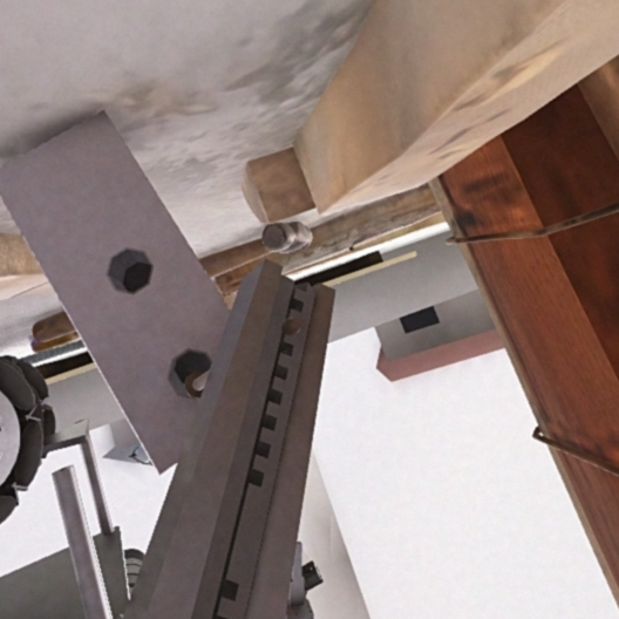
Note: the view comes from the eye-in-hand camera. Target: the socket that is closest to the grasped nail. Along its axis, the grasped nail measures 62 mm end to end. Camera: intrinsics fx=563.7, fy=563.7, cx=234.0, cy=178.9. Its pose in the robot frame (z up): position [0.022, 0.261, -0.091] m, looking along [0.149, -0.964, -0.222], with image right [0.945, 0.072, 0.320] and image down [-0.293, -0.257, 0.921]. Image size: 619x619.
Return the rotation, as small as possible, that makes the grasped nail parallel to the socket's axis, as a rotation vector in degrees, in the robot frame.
[9, 0, 20]

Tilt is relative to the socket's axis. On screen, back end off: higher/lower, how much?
Higher, 14°

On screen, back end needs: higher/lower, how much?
Lower, 14°

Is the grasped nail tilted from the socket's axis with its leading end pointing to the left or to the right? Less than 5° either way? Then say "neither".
left

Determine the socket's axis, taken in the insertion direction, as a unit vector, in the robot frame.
[0.01, -1.00, 0.00]

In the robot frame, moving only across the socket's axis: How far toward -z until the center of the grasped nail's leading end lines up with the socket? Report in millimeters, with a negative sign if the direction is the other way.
2.8

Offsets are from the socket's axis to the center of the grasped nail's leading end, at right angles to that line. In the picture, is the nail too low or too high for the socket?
It's too low in the picture.
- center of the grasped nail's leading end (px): (196, 385)
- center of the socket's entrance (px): (192, 373)
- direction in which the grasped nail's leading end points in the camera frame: [-0.33, 0.47, 0.82]
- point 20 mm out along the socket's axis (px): (191, 380)

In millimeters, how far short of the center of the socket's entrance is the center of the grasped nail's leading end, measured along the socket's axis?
Unclear when looking along the axis: about 0 to 14 mm. A side view would help.
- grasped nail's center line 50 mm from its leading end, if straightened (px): (196, 414)
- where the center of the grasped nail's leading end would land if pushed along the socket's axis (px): (196, 384)
